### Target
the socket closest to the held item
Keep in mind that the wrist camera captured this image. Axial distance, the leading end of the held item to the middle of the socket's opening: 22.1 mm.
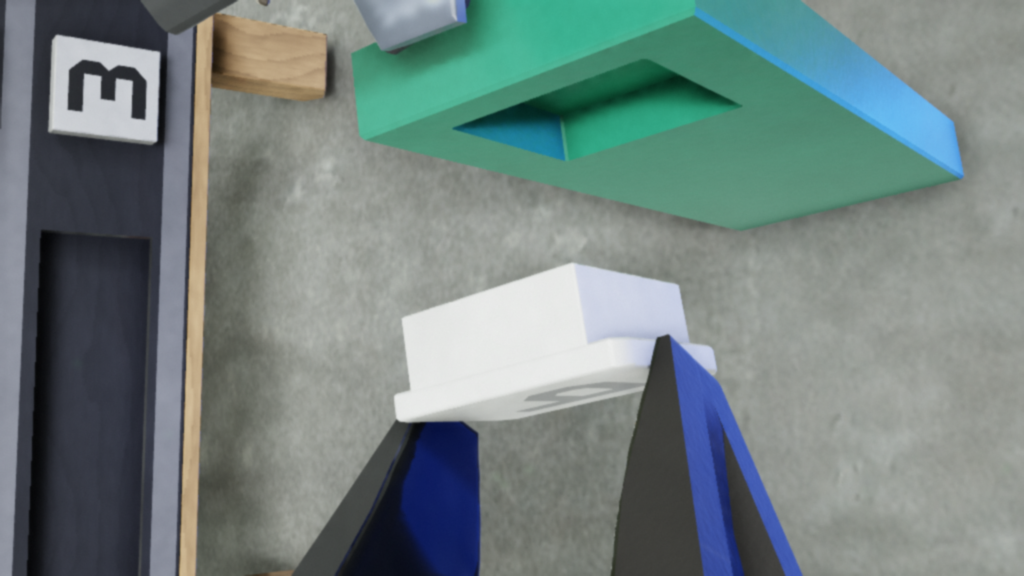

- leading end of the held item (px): (542, 300)
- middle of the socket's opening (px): (600, 117)
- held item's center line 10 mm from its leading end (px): (556, 388)
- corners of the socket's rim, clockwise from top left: (450, 128), (645, 57), (743, 106), (566, 161)
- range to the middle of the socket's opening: 12.2 cm
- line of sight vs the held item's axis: 78 degrees
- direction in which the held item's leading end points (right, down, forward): [-0.15, -0.96, 0.22]
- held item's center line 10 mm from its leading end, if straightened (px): (553, 389)
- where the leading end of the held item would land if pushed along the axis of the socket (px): (518, 110)
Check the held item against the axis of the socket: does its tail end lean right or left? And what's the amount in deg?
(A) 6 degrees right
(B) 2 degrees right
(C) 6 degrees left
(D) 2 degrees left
B
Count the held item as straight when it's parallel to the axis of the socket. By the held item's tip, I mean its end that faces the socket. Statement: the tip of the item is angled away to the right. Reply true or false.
false
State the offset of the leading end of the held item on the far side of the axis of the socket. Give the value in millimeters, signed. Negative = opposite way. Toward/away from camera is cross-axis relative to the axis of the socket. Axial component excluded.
-7
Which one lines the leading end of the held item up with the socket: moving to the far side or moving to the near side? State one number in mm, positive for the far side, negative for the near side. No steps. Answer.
7
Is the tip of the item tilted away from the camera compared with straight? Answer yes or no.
yes
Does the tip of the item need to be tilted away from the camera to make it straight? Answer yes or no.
no
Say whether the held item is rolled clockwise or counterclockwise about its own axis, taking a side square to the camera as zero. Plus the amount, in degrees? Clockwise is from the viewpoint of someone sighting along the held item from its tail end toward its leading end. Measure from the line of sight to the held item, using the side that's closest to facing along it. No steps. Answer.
34 degrees counterclockwise
